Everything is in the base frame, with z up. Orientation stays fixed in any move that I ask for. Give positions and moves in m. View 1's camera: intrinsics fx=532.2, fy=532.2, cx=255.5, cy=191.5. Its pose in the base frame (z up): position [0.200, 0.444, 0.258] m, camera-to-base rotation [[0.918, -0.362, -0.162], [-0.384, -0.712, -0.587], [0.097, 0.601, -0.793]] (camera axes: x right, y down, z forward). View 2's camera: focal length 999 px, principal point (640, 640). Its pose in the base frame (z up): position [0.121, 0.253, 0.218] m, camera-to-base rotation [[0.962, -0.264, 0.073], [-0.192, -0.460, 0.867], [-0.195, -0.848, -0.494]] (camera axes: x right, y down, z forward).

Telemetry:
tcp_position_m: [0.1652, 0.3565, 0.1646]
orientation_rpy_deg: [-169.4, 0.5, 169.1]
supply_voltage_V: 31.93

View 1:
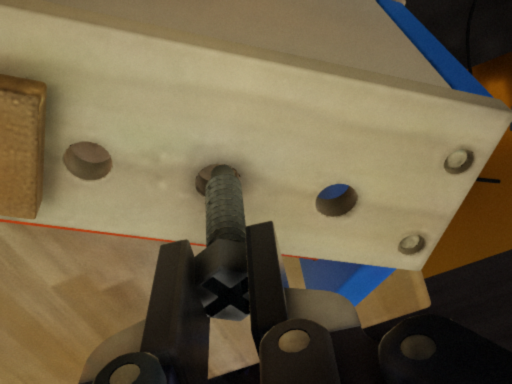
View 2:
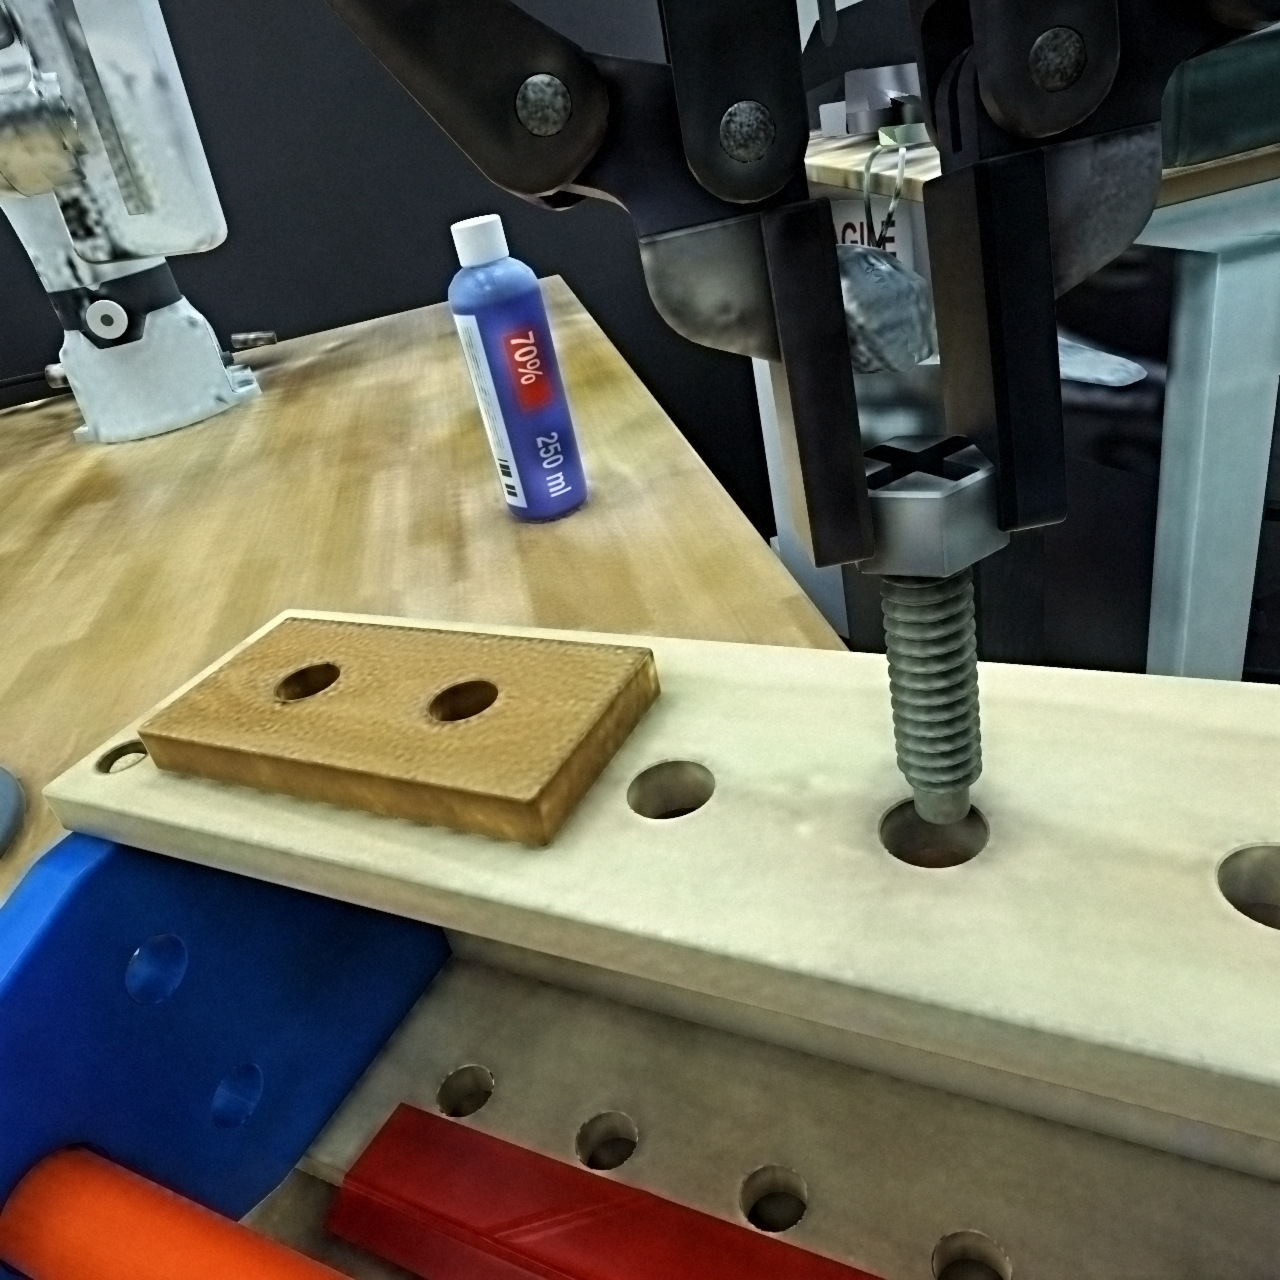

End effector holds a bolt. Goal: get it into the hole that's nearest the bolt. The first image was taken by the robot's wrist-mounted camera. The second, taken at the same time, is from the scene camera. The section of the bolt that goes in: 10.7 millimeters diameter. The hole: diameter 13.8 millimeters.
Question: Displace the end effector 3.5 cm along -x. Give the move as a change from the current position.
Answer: [-0.0350, 0.0000, 0.0000]
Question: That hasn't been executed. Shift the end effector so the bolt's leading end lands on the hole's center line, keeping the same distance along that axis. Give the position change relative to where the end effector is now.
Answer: [-0.0028, -0.0029, 0.0000]
